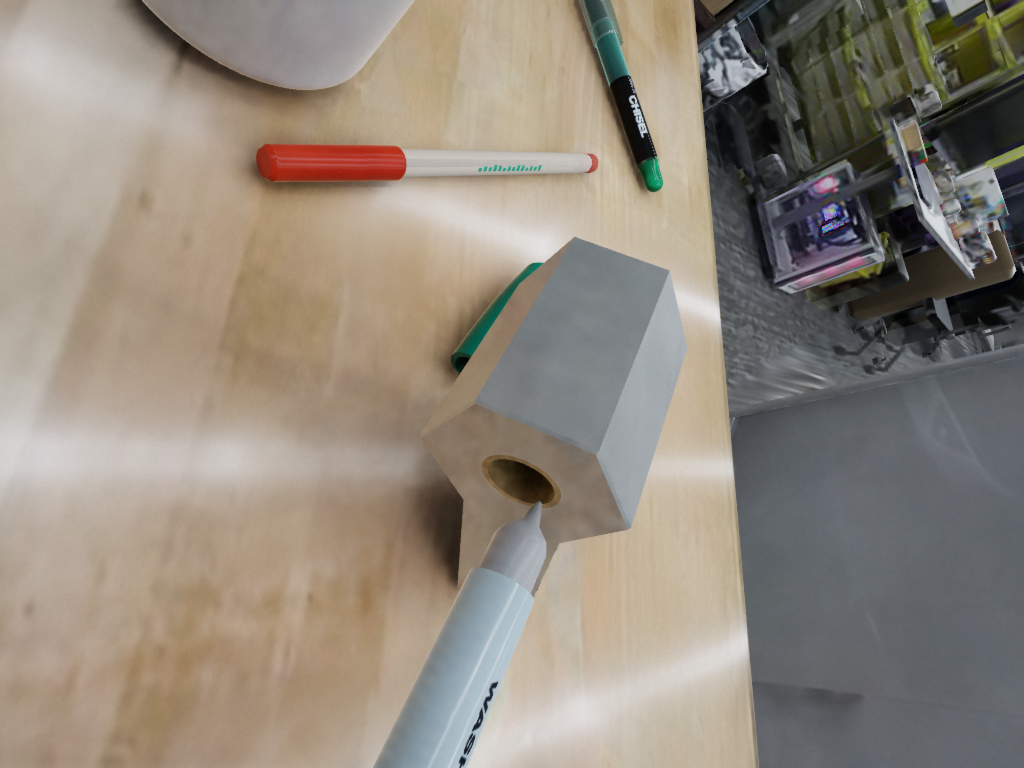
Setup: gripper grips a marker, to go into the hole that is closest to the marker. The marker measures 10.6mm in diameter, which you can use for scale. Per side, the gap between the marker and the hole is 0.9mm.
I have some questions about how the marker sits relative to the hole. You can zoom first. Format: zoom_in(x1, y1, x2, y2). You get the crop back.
zoom_in(350, 390, 700, 740)
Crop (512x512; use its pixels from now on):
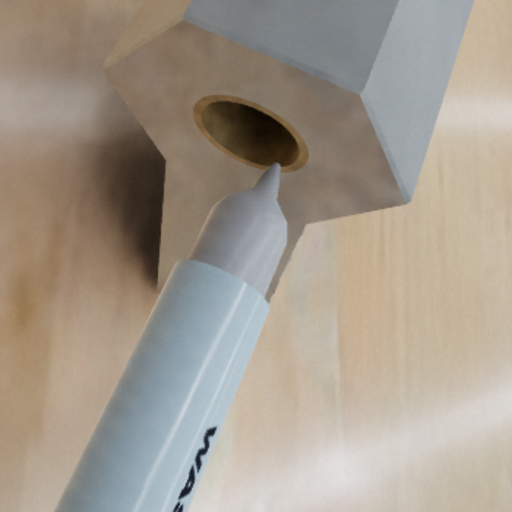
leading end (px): (277, 164)
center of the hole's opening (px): (249, 135)
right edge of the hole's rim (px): (297, 158)
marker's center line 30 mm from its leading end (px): (150, 442)
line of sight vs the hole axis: 62 deg
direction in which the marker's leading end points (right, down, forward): [0.41, -0.71, 0.57]
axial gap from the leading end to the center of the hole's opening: 3 mm
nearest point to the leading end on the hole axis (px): (239, 156)
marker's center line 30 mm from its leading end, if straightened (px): (153, 442)
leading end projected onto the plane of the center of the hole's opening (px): (286, 142)
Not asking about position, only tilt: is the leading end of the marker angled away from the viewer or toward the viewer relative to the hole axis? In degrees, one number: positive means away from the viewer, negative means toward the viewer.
-2
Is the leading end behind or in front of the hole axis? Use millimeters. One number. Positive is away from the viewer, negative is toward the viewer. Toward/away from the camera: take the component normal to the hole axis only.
-2
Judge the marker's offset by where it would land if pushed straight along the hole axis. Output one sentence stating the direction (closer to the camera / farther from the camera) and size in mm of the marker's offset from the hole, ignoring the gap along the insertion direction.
The marker is 2 mm closer to the camera.
